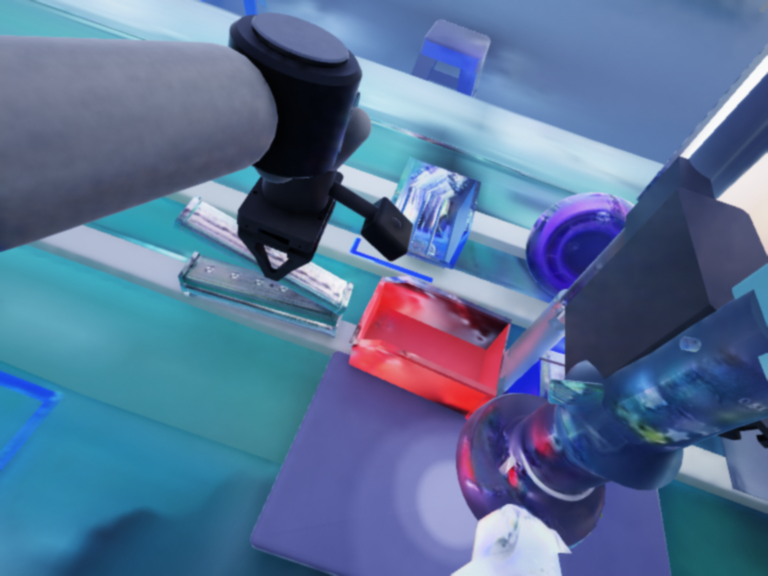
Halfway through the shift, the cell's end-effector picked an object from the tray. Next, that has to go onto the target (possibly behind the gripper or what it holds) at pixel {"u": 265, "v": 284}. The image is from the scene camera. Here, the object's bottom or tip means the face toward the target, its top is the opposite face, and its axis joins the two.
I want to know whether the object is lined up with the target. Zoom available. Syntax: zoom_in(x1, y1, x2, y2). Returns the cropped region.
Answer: zoom_in(100, 130, 390, 420)
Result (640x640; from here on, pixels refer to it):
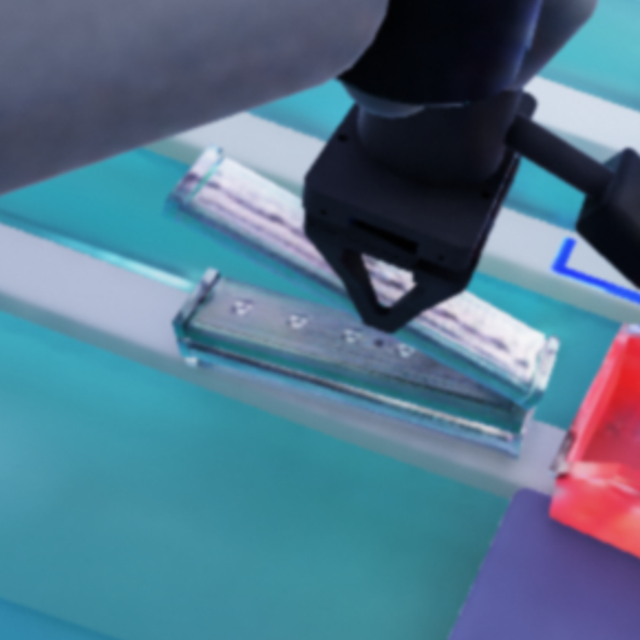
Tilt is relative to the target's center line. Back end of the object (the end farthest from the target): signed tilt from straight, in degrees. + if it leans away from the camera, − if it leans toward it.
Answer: -5°
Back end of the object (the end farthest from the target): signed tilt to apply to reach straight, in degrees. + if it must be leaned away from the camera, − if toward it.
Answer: 5°
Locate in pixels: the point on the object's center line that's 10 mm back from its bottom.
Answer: [379, 278]
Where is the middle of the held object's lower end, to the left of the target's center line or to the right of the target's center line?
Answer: Right
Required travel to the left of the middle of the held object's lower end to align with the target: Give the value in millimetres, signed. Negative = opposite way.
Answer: 4.0
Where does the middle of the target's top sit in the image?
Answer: [365, 341]
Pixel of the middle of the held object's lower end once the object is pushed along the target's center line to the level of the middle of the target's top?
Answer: [373, 359]
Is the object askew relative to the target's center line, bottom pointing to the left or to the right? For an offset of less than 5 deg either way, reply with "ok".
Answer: Left
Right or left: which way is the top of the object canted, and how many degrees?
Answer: Right, 20 degrees
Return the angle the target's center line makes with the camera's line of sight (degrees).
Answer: 37
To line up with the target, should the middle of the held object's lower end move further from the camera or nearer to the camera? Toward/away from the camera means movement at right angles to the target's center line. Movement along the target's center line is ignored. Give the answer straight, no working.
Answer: Further
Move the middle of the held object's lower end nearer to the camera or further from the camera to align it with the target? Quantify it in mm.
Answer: 11.5 mm further
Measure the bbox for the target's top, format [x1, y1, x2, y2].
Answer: [193, 274, 528, 410]
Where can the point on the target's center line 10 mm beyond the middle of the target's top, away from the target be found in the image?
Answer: [364, 330]
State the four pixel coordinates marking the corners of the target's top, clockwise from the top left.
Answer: [222, 274], [528, 363], [511, 410], [193, 318]
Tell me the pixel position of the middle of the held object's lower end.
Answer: [372, 290]
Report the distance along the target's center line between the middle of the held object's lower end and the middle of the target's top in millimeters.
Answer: 55.6 mm
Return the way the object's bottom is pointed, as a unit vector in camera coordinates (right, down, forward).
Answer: [-0.53, 0.50, 0.69]
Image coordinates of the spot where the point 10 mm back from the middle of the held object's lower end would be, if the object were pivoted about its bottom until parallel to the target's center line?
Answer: [372, 276]
